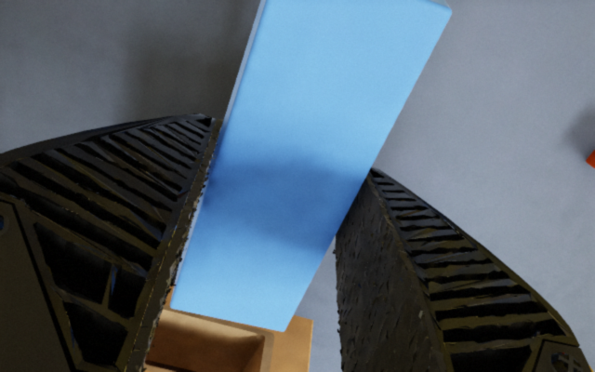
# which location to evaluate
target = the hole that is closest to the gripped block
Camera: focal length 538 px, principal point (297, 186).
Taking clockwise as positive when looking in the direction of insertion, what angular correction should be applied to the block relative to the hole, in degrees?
3°
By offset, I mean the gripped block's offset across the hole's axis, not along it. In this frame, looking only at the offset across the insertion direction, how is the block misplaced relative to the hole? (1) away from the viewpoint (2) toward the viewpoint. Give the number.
1
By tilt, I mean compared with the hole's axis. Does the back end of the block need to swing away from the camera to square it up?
No
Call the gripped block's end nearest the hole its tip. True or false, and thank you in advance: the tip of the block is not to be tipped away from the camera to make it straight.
False
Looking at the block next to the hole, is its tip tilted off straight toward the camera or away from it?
Its tip is tilted off toward the camera.
